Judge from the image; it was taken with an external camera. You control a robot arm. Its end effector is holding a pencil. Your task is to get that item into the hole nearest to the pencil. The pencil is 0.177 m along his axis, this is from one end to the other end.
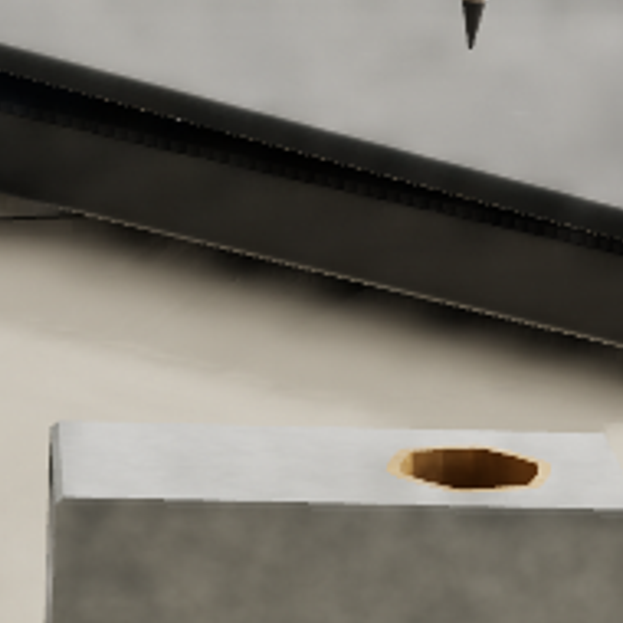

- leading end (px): (470, 48)
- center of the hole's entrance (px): (469, 468)
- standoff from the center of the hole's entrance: 37.6 mm
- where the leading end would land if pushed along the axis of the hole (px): (442, 491)

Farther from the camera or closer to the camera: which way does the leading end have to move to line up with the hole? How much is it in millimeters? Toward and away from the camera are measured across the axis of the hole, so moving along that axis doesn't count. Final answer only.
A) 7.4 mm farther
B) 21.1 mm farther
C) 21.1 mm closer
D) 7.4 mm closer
A
